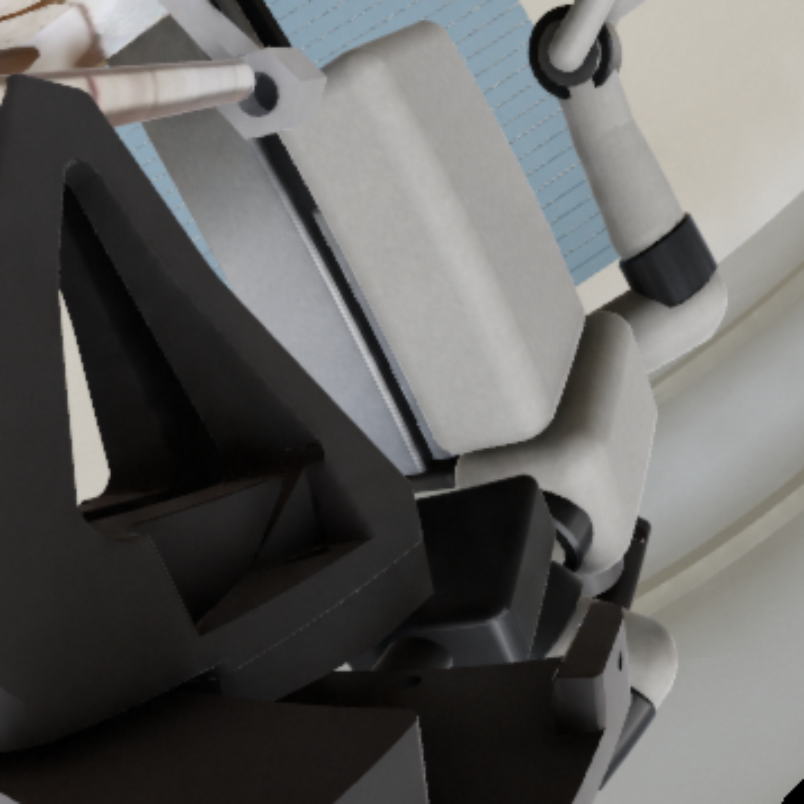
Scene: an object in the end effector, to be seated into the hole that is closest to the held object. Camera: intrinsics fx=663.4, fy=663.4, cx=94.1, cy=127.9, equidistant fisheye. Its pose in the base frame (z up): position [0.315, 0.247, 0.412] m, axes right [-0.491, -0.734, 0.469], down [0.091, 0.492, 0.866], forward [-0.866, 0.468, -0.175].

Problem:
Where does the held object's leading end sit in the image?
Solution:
(239, 79)
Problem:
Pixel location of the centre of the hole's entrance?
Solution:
(256, 94)
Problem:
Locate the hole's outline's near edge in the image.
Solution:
(278, 90)
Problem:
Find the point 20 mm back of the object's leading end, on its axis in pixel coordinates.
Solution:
(184, 87)
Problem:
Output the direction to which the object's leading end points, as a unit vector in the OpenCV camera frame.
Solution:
[0.69, -0.13, 0.71]
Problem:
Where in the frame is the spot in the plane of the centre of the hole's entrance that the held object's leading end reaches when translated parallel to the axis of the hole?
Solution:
(245, 79)
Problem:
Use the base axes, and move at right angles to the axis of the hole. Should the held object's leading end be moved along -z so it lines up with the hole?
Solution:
No
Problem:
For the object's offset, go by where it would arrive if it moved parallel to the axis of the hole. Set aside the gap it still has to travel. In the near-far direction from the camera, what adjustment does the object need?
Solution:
Move it nearer the camera.
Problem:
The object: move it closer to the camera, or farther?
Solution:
Closer
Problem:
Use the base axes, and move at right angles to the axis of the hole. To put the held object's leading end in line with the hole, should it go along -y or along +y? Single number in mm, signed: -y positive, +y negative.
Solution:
0.4
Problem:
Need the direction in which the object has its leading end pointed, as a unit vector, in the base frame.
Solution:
[-0.97, -0.24, 0.09]
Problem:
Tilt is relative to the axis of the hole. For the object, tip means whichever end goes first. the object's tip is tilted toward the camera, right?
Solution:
yes
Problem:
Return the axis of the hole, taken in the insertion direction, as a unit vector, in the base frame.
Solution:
[-1.00, -0.03, 0.00]
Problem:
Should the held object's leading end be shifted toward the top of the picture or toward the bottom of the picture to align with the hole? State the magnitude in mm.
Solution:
3.6 mm down
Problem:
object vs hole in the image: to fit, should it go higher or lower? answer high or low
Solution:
low
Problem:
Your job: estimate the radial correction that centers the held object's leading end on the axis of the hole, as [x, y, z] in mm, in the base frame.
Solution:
[0.0, -0.4, 4.1]
